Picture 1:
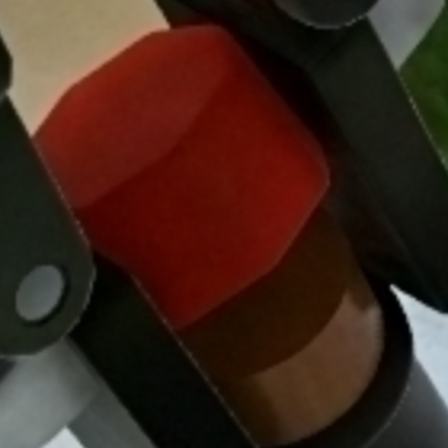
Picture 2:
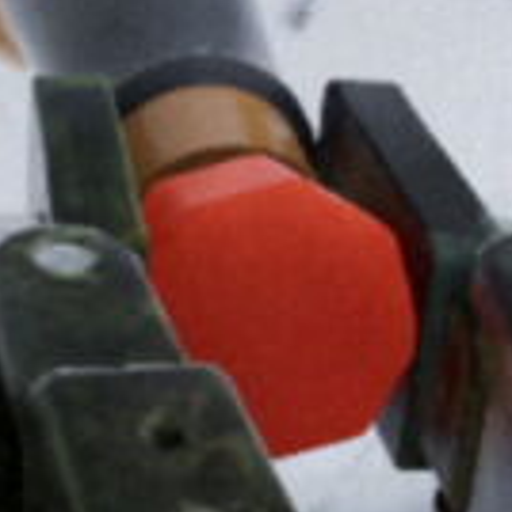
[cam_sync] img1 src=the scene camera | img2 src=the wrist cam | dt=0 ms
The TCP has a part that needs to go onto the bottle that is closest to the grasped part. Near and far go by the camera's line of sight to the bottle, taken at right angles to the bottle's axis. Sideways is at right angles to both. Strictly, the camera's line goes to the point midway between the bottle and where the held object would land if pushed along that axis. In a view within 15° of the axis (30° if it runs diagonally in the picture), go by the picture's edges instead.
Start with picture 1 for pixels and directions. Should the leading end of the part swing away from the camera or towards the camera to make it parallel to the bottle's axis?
away
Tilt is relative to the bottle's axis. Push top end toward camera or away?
toward
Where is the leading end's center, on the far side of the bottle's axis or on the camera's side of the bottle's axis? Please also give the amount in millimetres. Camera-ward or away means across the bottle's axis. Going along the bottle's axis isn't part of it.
0.4 mm to the camera's side
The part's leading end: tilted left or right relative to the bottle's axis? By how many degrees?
10° right
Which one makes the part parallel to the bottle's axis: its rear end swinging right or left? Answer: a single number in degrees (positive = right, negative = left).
10
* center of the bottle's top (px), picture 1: x=239, y=283
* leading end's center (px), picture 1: x=213, y=231
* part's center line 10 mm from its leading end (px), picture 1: x=144, y=151
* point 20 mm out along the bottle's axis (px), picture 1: x=163, y=148
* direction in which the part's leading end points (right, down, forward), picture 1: [0.53, 0.67, 0.52]
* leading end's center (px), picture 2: x=240, y=292
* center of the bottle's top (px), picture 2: x=222, y=240
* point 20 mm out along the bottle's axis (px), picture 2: x=269, y=365
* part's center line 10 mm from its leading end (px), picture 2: x=265, y=311
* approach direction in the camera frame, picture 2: [-0.08, -0.51, 0.86]
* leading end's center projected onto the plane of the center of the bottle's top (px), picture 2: x=222, y=244
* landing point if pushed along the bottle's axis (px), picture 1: x=243, y=285
